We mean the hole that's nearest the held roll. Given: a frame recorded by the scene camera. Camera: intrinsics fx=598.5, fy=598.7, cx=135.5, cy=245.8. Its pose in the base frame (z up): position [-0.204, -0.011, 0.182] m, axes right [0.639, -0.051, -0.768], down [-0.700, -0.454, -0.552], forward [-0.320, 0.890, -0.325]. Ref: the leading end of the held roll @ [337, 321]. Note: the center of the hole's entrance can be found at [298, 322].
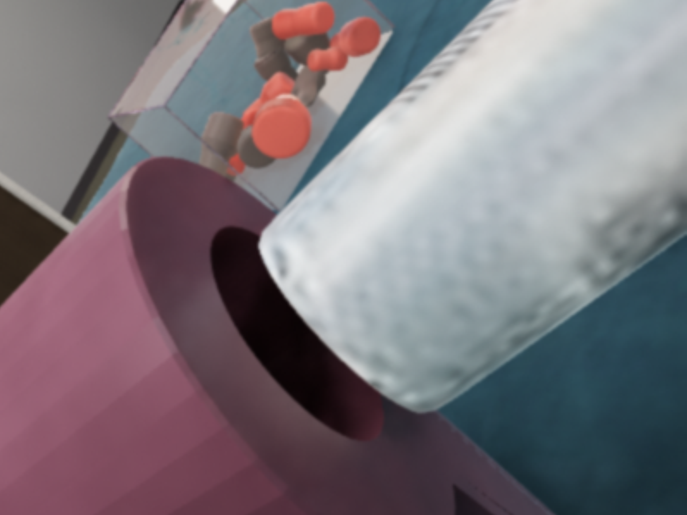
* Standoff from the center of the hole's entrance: 4 mm
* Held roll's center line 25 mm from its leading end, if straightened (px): [488, 215]
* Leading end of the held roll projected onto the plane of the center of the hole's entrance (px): [315, 336]

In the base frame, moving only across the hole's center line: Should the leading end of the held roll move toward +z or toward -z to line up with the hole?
+z

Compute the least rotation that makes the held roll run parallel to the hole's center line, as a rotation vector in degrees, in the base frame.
[0, 0, -9]

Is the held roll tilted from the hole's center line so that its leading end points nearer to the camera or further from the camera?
Nearer

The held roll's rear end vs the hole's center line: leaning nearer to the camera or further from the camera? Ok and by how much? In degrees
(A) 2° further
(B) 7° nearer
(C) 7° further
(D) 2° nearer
C

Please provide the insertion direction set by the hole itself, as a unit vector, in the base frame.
[-0.99, 0.17, 0.00]

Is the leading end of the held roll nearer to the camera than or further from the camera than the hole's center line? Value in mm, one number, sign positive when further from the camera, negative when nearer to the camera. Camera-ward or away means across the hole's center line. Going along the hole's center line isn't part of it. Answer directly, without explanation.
2
